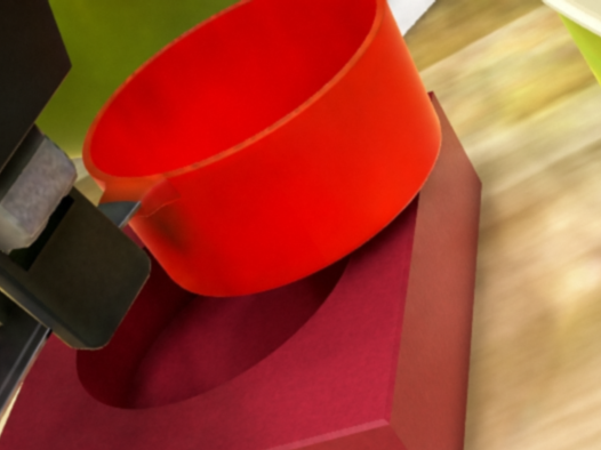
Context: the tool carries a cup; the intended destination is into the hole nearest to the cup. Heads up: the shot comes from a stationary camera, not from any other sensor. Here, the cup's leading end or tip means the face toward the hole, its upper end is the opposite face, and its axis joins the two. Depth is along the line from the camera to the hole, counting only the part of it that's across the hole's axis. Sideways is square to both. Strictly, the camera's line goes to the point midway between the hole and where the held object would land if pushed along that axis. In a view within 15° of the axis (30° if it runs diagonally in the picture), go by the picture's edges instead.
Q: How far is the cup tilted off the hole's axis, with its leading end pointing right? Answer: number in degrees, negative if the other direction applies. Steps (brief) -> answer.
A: Leading end at (302, 194)
30 mm back along its center line: (238, 87)
If it were straight, that would be at (235, 90)
The difference has a component of 4.6 px right
At about 4.65 px/mm, that's 4.6 / 4.65 = 1.0 mm
Its upper end leans asin(1.0 / 30) = 2° that way, so its leading end points left
=> -2
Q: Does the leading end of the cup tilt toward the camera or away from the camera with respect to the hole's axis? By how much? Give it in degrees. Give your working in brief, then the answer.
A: Leading end at (302, 194)
30 mm back along its center line: (238, 87)
If it were straight, that would be at (235, 90)
The difference has a component of 1.1 px away from the camera
At about 1.87 px/mm, that's 1.1 / 1.87 = 0.6 mm
Its upper end leans asin(0.6 / 30) = 1° that way, so its leading end points toward the camera
=> toward, 1°
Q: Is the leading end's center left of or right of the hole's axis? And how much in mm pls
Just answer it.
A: right, 28.2 mm
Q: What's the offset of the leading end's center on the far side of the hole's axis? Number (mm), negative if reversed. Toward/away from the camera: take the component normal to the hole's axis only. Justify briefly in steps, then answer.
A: Leading end at (302, 194), hole at (212, 284)
Gap along the axis ≈ 2.5 mm
Pushed straight in, it lands at (307, 202)
Its miss has a component of 14.1 px away from the camera
Scale that way ≈ 2.16 px/mm
Offset = 14.1 / 2.16 = 6.5 mm
=> 6.5
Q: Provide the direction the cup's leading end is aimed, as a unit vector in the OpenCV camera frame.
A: [0.44, 0.71, 0.55]
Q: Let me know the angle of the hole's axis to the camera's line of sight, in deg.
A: 60°
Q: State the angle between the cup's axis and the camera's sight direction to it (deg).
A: 63°
